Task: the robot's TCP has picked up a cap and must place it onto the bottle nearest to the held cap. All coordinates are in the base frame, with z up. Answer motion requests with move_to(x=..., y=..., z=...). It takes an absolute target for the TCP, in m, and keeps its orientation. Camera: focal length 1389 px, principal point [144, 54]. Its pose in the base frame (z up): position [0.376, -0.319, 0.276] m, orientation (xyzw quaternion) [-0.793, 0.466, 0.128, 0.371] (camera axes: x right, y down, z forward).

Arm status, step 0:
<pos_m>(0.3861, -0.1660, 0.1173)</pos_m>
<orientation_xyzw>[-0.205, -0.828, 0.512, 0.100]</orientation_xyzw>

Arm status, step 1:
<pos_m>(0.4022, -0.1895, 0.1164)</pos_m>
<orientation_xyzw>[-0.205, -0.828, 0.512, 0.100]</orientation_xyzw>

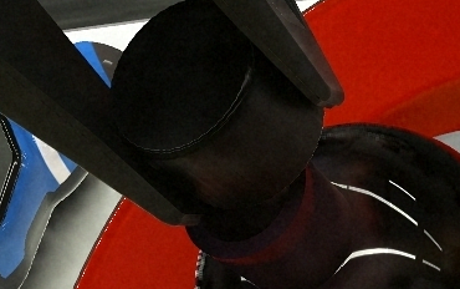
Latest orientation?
[-0.205, -0.828, 0.512, 0.100]
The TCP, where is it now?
(0.4022, -0.1895, 0.1164)
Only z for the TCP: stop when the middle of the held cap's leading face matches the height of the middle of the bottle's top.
move_to(x=0.4022, y=-0.1895, z=0.1125)
